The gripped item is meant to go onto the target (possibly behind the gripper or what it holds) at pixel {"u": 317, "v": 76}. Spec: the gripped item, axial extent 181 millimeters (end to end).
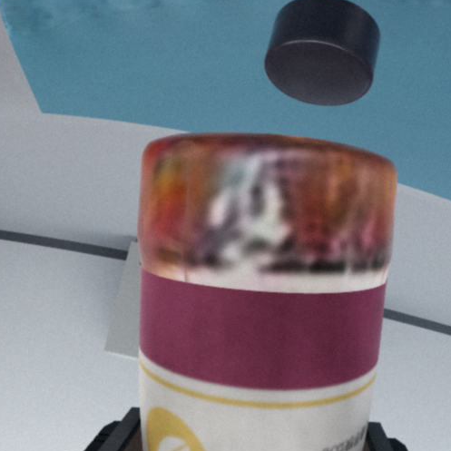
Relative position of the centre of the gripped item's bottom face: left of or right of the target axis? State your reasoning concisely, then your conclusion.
Leading end at (270, 142), target at (317, 76)
Gap along the axis ≈ 25.8 mm
Pushed straight on, it lands at (290, 67)
Its miss has a component of 28.0 px left
Scale that way ≈ 3.7 px/mm
Offset = 28.0 / 3.7 = 7.6 mm
=> left

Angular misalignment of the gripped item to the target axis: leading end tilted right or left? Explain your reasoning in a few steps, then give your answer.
Leading end at (270, 142)
50 mm back along its center line: (257, 331)
If it were straight, that would be at (225, 335)
The difference has a component of 30.5 px right
At about 4.06 px/mm, that's 30.5 / 4.06 = 7.5 mm
Its tail end leans asin(7.5 / 50) = 9° that way, so its leading end points left
=> left

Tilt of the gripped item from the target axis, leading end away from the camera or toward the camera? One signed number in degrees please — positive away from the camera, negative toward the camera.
-26
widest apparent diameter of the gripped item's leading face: 237 px
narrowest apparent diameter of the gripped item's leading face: 20 px
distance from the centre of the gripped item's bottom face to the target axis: 7.7 mm
